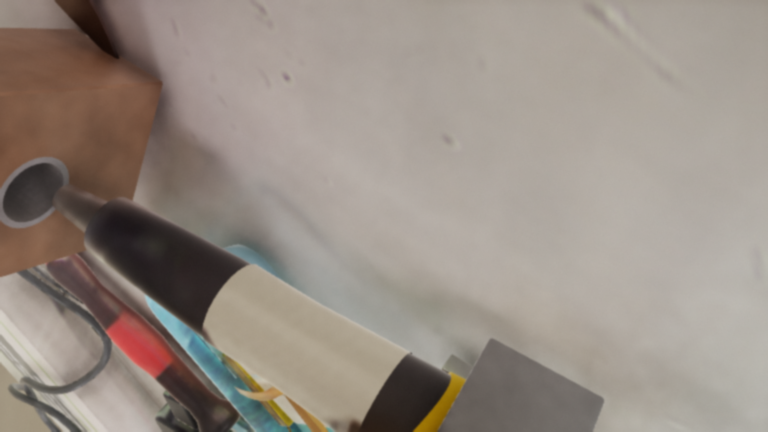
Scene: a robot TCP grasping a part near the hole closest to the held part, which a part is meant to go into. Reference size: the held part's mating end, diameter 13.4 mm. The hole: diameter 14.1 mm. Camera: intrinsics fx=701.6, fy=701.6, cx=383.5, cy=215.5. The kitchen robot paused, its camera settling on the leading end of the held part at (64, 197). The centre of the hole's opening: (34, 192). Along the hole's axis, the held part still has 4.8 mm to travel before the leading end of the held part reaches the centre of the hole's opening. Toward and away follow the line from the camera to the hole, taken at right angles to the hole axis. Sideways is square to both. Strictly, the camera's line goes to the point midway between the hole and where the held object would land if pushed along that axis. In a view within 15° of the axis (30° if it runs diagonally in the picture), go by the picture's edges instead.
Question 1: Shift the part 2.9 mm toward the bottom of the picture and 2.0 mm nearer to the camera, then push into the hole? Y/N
No. Tilt the part's rear end 3 degrees toward the bottom of the picture, pivoting on its leading end. Then make that move, and guide it straight in.
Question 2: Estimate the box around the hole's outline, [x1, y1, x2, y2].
[2, 163, 63, 222]
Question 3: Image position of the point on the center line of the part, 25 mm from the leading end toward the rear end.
(154, 253)
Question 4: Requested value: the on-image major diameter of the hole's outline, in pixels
70
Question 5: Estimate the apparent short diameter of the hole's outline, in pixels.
47
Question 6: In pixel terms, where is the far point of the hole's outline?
(52, 205)
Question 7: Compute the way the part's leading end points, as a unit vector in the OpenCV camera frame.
[-0.84, -0.46, 0.27]
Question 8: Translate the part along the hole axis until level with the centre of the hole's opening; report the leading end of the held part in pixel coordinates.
(48, 186)
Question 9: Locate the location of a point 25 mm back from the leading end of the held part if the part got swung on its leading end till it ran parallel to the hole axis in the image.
(149, 257)
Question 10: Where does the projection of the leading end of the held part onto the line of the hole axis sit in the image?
(49, 204)
